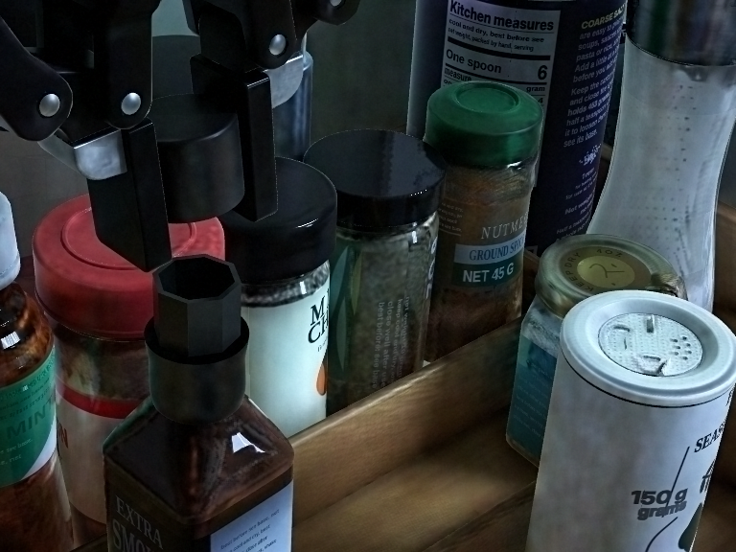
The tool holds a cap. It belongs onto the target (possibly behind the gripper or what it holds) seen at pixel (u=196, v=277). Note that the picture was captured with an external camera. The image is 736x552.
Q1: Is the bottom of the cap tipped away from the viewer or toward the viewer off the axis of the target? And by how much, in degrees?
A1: 3.2° toward
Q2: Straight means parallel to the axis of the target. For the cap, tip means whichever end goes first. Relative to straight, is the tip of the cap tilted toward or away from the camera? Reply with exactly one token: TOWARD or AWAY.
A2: TOWARD
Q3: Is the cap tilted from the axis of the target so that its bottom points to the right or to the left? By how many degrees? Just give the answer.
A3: 7.0° right
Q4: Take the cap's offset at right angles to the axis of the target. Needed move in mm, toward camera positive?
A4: 1.2 mm
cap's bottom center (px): (189, 196)
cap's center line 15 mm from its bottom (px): (180, 138)
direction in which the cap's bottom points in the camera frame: [0.07, 0.85, 0.52]
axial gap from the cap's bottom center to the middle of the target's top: 22.1 mm
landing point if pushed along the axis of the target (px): (190, 275)
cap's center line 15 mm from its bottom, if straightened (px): (188, 139)
